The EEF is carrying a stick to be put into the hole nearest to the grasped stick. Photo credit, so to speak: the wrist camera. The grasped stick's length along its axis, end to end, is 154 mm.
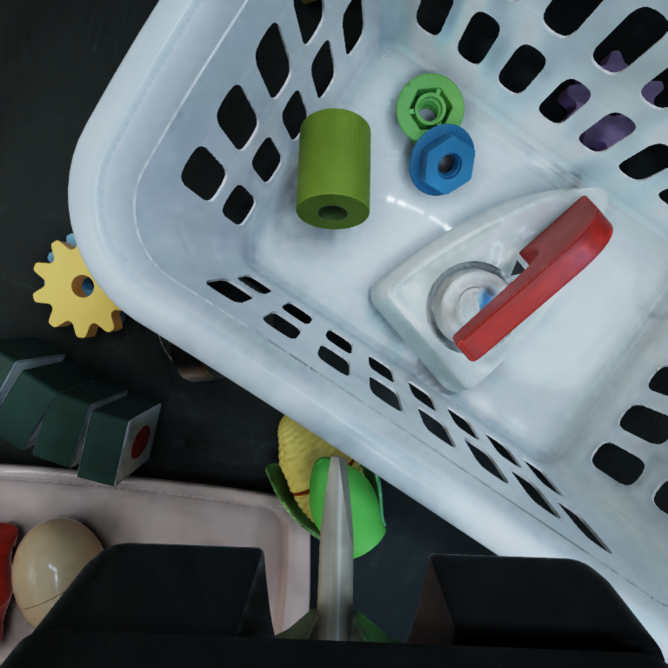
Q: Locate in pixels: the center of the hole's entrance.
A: [332, 213]
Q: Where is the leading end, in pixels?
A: [339, 457]
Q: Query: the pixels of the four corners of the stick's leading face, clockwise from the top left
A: [330, 455], [338, 455], [346, 458], [339, 458]
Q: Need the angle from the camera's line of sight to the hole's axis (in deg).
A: 62.7°
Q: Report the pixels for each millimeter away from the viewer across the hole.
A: 1.1
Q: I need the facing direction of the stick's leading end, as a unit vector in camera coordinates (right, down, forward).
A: [0.03, -0.92, 0.38]
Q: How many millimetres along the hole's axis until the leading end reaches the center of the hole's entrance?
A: 103.9 mm
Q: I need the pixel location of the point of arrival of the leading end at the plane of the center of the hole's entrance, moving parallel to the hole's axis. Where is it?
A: [345, 213]
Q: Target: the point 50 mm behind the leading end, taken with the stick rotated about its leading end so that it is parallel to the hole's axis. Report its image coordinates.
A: [335, 595]
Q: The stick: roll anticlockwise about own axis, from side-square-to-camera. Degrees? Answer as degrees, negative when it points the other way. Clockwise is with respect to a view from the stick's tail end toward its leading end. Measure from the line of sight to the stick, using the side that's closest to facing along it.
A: +14.8
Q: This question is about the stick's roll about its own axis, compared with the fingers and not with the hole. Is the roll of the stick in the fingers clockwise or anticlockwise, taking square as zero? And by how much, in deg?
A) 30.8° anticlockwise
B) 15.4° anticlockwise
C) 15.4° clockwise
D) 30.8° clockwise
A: B
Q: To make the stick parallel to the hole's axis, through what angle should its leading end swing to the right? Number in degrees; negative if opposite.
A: -0.2
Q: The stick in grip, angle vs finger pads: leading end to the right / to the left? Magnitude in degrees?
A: right, 0.1°
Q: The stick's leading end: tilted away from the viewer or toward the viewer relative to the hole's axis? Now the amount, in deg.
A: away, 12.4°
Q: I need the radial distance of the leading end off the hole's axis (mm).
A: 5.6 mm
